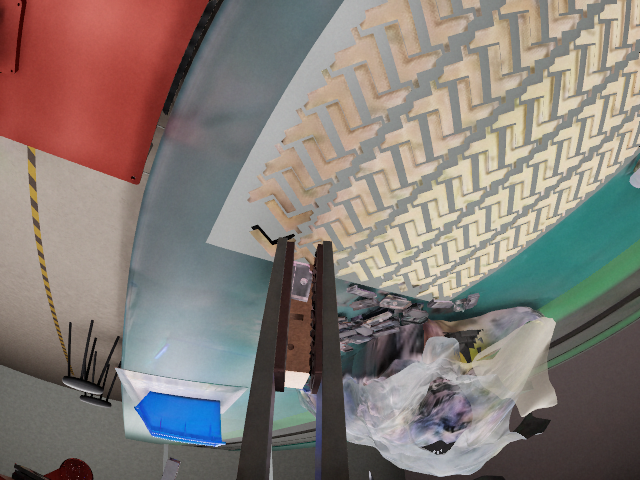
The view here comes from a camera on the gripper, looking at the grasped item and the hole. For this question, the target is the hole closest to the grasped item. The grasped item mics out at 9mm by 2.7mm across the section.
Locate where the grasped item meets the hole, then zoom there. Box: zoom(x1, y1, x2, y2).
zoom(250, 240, 350, 340)
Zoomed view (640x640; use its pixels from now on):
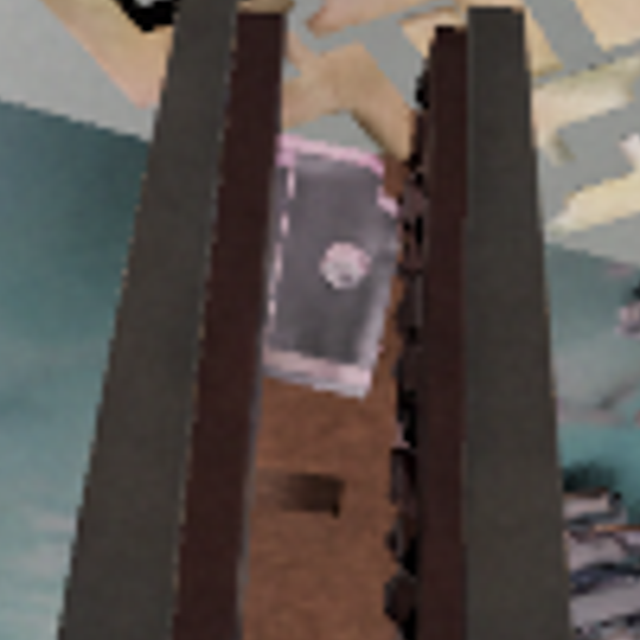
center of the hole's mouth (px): (279, 488)
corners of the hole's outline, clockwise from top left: (219, 461), (343, 477), (340, 516), (215, 500)
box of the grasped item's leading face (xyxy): [242, 344, 373, 399]
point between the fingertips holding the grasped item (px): (344, 115)
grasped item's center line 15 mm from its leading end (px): (333, 227)
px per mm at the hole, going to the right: 13.1
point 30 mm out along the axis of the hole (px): (324, 290)
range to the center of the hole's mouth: 16.2 cm
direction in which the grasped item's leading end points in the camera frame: [-0.16, 0.76, 0.63]
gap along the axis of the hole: 15 mm
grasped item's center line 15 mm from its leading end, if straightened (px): (333, 261)
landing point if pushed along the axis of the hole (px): (287, 465)
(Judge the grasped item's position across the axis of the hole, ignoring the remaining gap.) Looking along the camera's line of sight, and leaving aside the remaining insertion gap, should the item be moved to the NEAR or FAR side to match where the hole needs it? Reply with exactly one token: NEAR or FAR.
NEAR
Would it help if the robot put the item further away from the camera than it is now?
No
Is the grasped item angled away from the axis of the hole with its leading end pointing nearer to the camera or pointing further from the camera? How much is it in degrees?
11 degrees nearer
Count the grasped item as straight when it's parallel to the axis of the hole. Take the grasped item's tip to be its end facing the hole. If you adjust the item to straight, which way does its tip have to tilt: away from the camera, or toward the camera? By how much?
Away from the camera, 11 degrees
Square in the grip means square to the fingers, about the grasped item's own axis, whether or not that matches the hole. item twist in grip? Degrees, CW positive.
+8°
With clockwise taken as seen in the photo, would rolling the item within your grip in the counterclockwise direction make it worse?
No
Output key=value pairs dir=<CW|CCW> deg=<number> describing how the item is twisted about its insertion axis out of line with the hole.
dir=CW deg=7
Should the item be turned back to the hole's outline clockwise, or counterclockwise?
counterclockwise
